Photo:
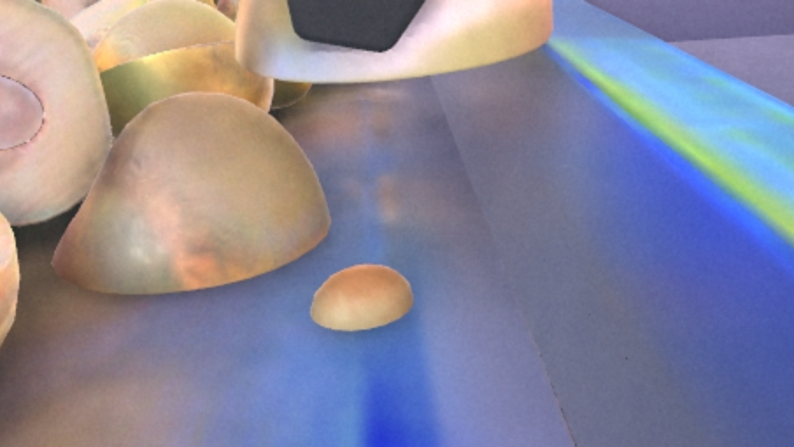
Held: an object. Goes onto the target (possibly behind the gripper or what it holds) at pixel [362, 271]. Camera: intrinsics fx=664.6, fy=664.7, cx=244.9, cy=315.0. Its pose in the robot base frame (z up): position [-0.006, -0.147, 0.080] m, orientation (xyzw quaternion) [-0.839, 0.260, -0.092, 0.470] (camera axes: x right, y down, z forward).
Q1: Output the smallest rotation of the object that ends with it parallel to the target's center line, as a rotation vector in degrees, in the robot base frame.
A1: [1, 1, 0]
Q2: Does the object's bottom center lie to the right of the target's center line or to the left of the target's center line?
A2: Right
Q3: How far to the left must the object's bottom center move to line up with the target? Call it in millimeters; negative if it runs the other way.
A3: 3.5
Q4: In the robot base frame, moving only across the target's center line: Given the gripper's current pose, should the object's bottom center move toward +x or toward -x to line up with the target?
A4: -x
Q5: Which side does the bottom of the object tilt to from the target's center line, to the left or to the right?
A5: Right
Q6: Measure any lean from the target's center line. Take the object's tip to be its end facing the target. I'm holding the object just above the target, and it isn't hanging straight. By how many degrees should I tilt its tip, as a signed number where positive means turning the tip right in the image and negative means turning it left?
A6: -1.5°
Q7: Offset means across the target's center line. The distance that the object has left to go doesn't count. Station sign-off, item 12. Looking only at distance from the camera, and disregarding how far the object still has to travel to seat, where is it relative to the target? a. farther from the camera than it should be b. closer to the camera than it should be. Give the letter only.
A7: a
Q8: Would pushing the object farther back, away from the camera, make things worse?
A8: Yes
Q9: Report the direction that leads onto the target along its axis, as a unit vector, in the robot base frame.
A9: [0.00, 0.00, -1.00]
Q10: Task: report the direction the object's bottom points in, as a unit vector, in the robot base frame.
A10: [0.02, -0.01, -1.00]
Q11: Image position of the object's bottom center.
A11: [384, 42]
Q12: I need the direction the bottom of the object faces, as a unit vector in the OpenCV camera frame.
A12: [0.12, 0.83, 0.54]
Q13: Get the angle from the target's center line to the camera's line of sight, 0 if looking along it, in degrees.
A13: 60.4
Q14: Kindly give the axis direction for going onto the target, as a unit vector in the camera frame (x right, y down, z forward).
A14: [0.09, 0.84, 0.54]
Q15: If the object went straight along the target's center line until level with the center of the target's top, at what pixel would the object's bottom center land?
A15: [379, 258]
